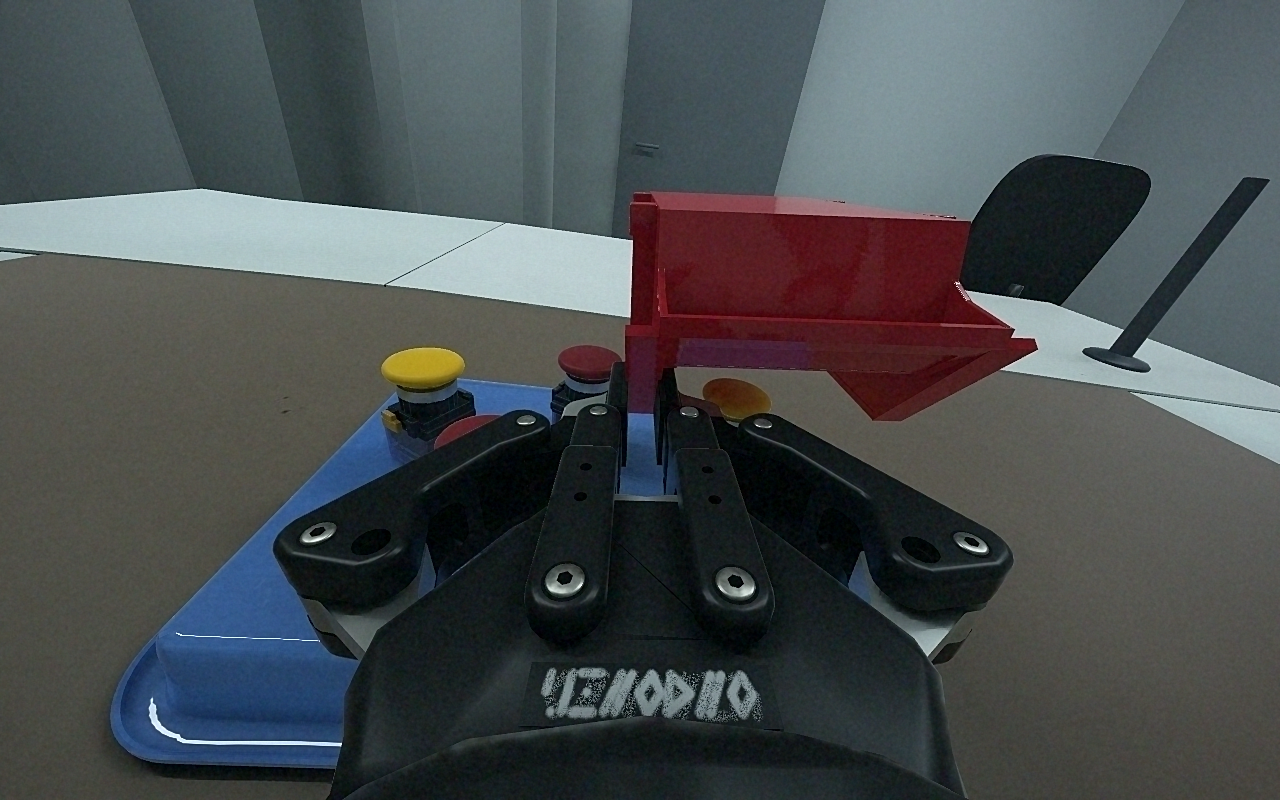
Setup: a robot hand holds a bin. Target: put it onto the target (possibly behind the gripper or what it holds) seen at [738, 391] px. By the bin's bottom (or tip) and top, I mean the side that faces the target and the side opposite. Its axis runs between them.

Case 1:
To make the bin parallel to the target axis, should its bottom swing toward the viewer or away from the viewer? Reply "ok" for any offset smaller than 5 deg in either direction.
ok
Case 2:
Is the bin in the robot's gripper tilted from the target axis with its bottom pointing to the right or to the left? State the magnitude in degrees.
right, 5.8 deg
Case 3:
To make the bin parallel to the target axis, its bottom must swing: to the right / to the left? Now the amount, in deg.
left, 5.8 deg
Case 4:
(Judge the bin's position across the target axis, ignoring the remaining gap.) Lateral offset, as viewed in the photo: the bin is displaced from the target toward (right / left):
Left
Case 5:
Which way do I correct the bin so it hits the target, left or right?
right
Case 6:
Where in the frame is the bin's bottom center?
[730, 351]
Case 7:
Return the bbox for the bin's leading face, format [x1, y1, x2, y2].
[625, 310, 902, 423]
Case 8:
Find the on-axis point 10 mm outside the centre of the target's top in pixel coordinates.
[742, 376]
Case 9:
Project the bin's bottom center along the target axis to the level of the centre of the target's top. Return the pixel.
[721, 387]
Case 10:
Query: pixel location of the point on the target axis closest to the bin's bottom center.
[748, 355]
